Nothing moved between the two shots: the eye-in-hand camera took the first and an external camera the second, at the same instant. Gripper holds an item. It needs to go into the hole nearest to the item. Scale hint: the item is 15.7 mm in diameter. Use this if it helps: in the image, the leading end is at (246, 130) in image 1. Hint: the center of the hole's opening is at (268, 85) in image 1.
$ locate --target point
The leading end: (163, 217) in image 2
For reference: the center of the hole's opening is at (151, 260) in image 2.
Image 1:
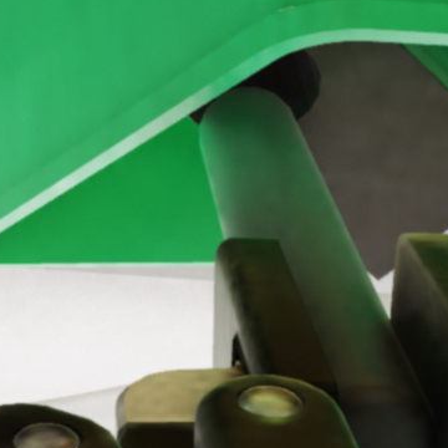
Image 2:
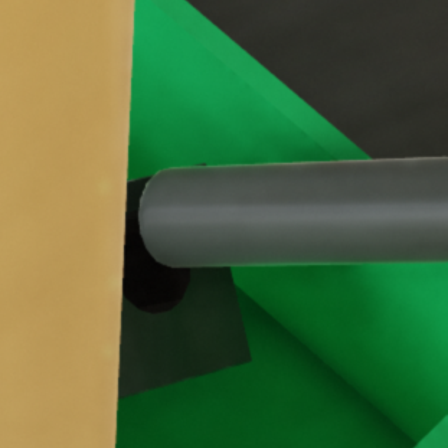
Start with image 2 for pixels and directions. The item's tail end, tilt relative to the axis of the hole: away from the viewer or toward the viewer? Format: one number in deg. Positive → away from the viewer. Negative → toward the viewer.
10
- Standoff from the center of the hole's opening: 5.8 mm

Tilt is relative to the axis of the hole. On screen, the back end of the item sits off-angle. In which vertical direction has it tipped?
Down

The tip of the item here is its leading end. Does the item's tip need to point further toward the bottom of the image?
Yes
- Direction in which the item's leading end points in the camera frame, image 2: [-0.78, 0.00, 0.63]
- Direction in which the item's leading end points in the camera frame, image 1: [0.04, -0.31, 0.95]
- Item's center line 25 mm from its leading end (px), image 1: (265, 182)
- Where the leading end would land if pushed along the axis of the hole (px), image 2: (138, 223)
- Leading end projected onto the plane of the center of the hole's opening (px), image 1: (242, 111)

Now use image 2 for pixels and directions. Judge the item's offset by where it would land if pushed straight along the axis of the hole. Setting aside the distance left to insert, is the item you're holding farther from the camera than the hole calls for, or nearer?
Nearer
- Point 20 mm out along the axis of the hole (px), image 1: (284, 150)
